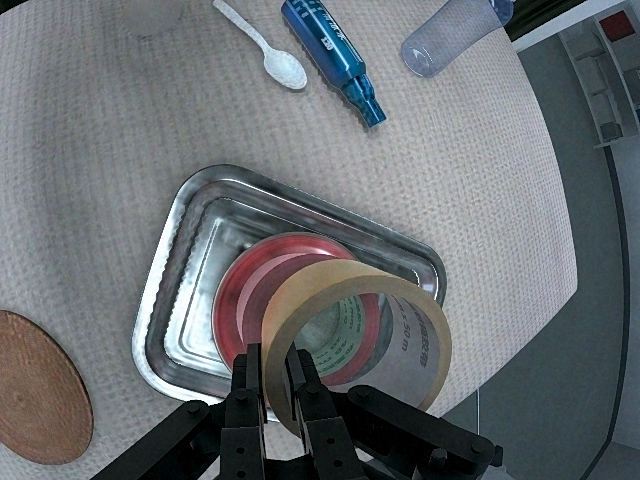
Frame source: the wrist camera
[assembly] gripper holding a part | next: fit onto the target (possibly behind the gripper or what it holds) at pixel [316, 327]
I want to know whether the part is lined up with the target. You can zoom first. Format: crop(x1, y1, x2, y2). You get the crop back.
crop(200, 190, 440, 430)
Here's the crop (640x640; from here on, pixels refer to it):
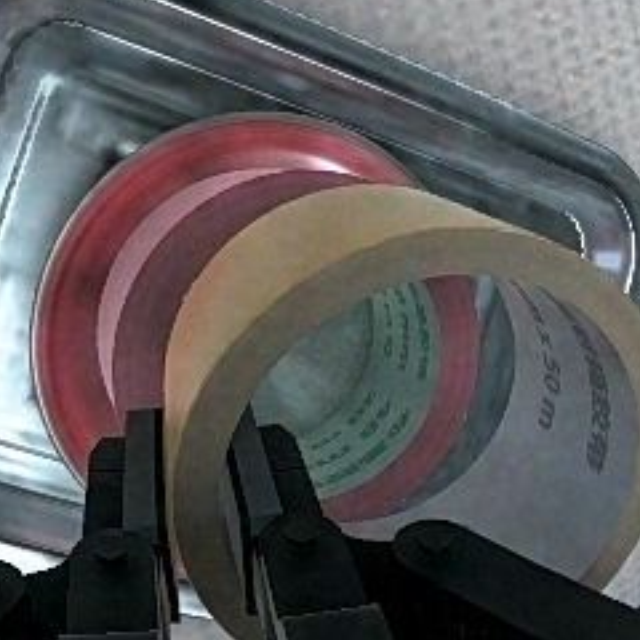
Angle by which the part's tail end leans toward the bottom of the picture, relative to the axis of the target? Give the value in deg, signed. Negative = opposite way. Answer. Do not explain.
6
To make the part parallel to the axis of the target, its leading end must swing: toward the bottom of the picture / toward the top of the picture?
Down
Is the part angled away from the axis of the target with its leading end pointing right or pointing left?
Right
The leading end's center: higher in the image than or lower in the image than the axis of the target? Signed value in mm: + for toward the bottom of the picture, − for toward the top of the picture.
-1.9
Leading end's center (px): (364, 380)
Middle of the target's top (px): (310, 365)
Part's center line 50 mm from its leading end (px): (433, 474)
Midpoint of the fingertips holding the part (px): (194, 466)
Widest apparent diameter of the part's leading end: 389 px
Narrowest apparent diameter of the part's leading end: 351 px
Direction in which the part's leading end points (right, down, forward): [-0.19, -0.06, 0.98]
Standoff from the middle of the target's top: 25.7 mm
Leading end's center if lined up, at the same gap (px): (347, 389)
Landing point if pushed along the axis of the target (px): (325, 357)
